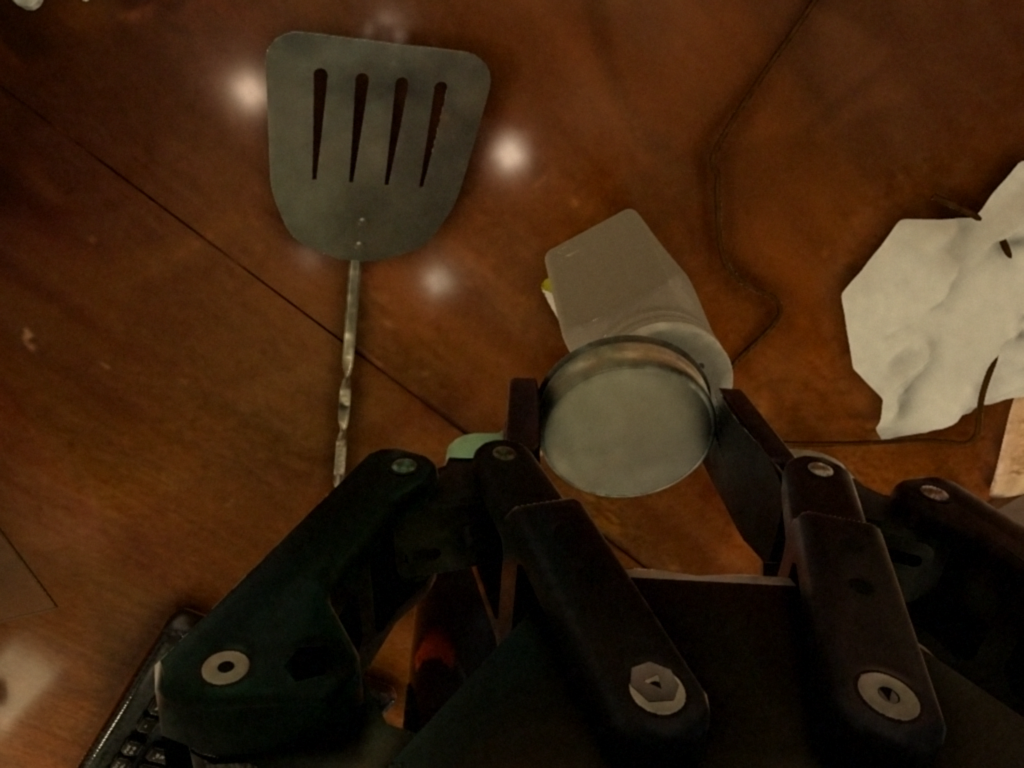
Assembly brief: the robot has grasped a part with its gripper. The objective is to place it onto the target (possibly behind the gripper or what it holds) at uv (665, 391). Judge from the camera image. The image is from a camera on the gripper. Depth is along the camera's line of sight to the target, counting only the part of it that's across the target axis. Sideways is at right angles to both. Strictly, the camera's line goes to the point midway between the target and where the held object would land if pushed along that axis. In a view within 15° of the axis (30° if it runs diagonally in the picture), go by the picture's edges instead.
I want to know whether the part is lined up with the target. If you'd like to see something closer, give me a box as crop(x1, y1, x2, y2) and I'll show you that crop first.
crop(370, 170, 830, 630)
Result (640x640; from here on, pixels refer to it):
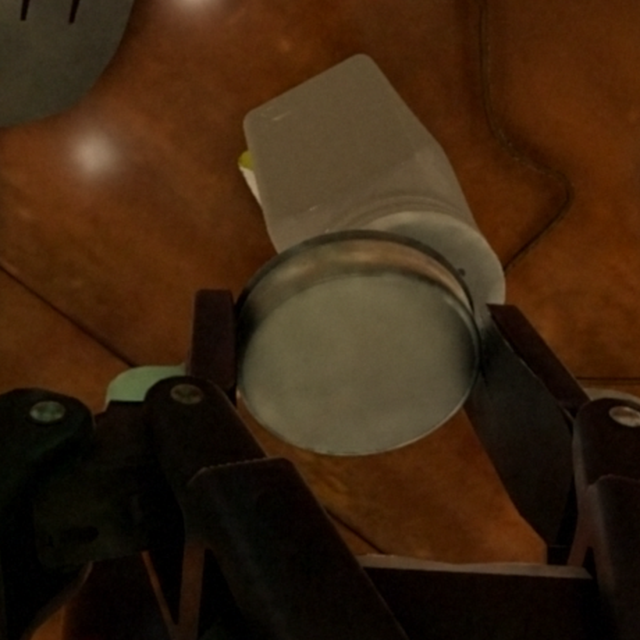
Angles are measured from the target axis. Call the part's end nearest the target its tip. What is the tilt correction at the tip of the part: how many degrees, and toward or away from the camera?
4.8° away from the camera
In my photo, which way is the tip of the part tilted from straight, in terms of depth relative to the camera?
Toward the camera
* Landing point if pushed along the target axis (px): (333, 287)
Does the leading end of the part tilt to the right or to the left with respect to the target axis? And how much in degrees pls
Right, 6.5°
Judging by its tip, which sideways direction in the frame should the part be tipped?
Left
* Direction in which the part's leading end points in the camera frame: [0.02, -0.59, 0.81]
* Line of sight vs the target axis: 33.3°
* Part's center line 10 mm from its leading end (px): (356, 366)
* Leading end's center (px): (350, 331)
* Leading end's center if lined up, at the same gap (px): (434, 353)
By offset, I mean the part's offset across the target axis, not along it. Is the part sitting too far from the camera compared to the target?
No
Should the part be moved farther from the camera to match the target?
Yes
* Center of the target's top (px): (411, 308)
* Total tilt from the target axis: 8.1°
